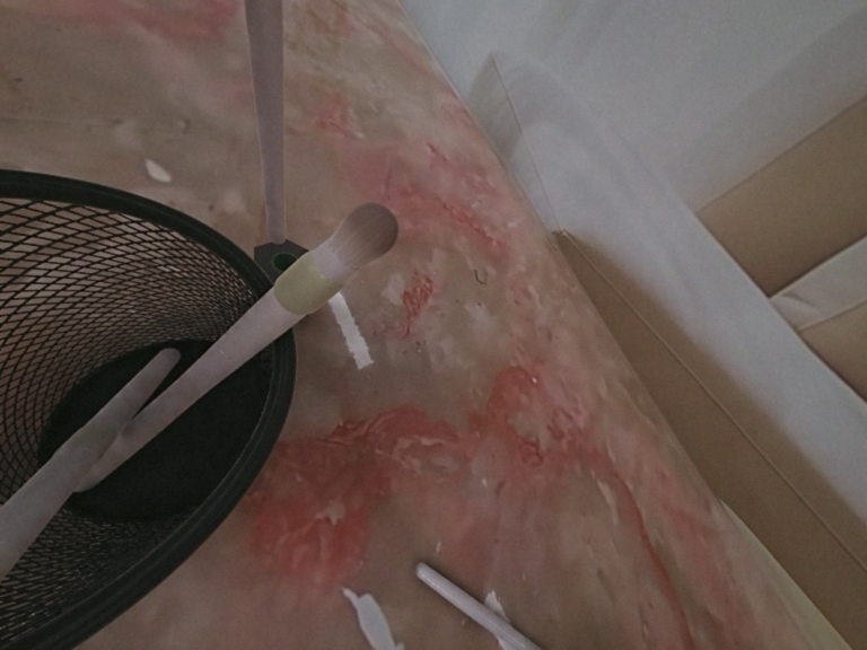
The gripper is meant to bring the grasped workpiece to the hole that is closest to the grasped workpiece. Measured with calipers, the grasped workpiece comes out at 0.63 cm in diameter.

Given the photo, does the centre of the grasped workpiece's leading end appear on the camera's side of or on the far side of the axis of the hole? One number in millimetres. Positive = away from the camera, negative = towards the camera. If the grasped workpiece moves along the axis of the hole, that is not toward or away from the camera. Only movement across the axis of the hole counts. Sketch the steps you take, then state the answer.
Lower end at x=277, y=240, hole at x=286, y=262
Gap along the axis ≈ 19.1 mm
Pushed straight in, it lands at x=278, y=266
Its miss has a component of 4.8 px towards the camera
Scale that way ≈ 1.79 px/mm
Offset = 4.8 / 1.79 = 2.7 mm
Answer: -2.7

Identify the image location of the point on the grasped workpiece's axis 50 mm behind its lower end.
x=270, y=115

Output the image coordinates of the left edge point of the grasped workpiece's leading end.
x=269, y=239

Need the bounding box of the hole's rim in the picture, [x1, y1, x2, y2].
[273, 253, 298, 272]

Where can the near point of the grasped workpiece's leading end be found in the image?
x=277, y=246

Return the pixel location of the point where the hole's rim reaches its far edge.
x=285, y=253

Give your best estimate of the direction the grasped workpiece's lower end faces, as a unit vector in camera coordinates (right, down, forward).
[-0.45, 0.37, 0.81]

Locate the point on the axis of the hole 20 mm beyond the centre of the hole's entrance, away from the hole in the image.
x=286, y=235

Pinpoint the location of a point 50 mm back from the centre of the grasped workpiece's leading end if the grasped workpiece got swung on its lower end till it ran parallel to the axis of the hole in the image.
x=272, y=115
